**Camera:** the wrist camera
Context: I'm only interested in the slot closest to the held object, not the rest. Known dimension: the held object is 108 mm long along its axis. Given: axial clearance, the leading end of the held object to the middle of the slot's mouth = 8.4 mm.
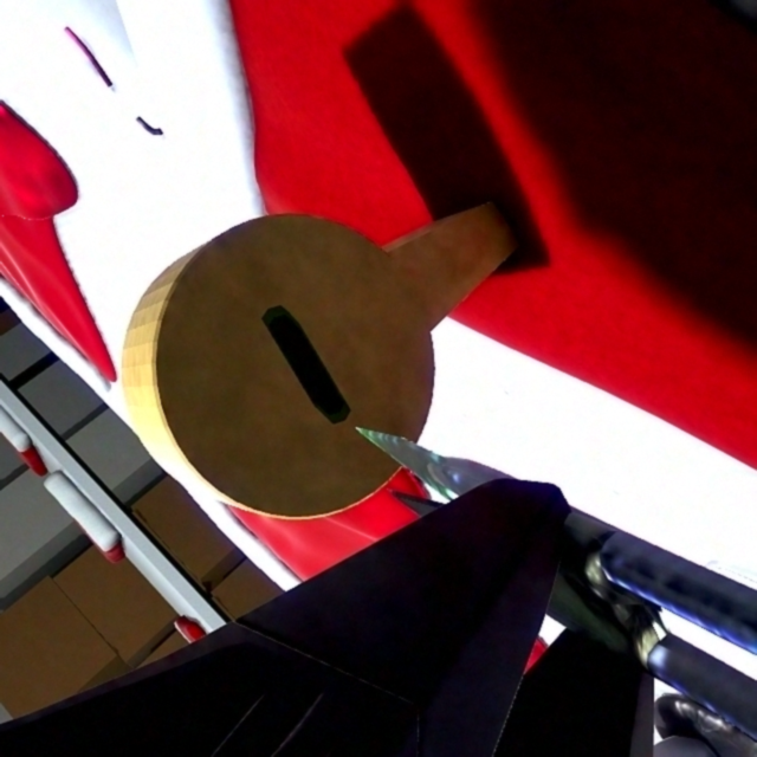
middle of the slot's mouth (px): (307, 365)
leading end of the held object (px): (370, 458)
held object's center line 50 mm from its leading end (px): (538, 551)
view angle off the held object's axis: 29°
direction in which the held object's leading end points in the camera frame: [-0.43, -0.15, 0.89]
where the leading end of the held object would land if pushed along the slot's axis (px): (350, 455)
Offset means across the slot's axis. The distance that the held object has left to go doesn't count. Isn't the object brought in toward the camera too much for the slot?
No
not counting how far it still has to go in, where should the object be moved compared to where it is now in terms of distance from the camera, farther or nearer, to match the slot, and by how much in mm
nearer, 9.4 mm
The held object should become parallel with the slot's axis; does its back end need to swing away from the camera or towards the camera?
away
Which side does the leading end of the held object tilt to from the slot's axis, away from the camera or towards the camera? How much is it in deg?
away, 2°
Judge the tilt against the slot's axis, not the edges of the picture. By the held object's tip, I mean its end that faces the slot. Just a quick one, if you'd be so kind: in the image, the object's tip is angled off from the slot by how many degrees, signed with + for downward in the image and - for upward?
-10°
